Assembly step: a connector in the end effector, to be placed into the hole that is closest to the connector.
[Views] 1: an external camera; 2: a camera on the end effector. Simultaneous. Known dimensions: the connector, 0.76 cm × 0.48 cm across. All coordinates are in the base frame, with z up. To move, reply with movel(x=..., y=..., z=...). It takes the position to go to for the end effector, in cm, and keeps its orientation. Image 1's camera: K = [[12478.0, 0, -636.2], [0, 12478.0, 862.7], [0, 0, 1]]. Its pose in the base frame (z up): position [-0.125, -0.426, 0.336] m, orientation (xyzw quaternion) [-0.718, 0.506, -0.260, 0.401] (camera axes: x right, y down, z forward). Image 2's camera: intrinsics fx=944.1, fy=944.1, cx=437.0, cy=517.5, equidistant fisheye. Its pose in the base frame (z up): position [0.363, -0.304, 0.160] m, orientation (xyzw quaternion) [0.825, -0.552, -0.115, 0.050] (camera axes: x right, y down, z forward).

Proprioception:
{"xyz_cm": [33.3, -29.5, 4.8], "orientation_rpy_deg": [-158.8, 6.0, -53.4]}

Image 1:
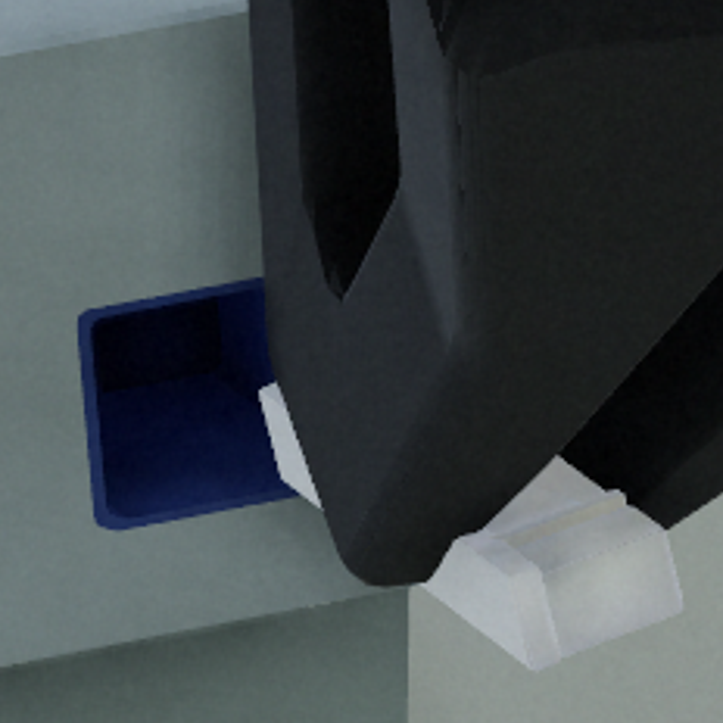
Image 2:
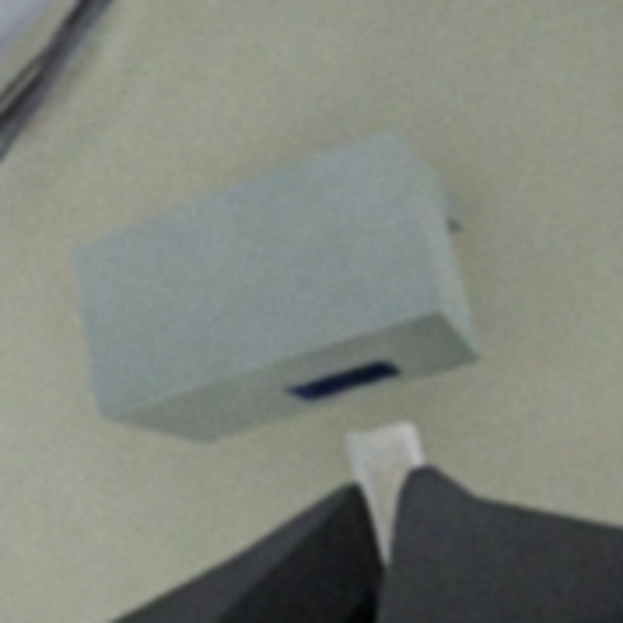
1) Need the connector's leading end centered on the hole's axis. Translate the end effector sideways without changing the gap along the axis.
movel(x=33.1, y=-29.3, z=4.7)
